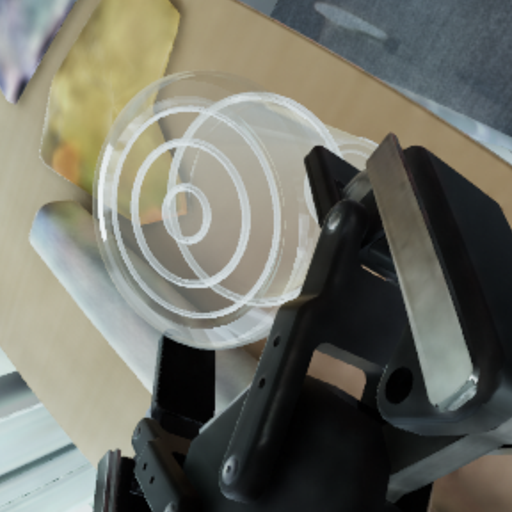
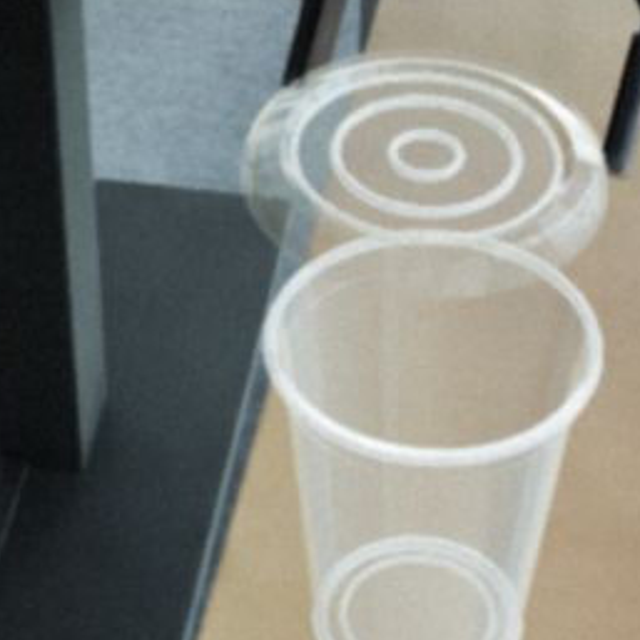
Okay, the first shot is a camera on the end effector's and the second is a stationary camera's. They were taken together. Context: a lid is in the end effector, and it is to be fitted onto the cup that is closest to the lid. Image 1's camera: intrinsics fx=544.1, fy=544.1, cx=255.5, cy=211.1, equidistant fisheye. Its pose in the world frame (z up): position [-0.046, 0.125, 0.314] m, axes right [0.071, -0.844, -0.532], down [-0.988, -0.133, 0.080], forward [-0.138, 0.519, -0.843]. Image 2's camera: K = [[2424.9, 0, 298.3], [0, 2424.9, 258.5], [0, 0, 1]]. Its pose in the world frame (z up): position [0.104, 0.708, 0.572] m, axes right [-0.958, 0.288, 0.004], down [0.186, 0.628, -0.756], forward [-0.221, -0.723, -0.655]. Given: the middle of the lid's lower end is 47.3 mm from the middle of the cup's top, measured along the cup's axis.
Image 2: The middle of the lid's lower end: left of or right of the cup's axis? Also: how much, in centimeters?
left, 0.46 cm
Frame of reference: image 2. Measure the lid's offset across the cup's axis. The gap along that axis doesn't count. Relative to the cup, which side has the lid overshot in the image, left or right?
Left
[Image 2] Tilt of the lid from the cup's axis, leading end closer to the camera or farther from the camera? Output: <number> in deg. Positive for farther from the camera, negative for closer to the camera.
-1
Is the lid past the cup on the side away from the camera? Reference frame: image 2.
Yes
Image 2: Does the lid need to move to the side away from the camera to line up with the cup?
No
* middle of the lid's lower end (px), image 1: (200, 211)
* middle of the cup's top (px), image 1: (247, 200)
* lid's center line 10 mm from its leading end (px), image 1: (182, 214)
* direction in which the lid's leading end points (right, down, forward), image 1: [0.53, -0.11, 0.84]
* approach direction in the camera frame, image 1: [0.53, -0.08, 0.84]
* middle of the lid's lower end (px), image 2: (424, 178)
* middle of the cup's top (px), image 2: (432, 337)
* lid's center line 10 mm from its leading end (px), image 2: (426, 148)
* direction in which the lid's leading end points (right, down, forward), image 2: [-0.03, 0.76, 0.64]
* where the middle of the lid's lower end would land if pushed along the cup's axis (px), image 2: (417, 311)
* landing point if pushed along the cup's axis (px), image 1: (270, 202)
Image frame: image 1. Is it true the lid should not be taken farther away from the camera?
No
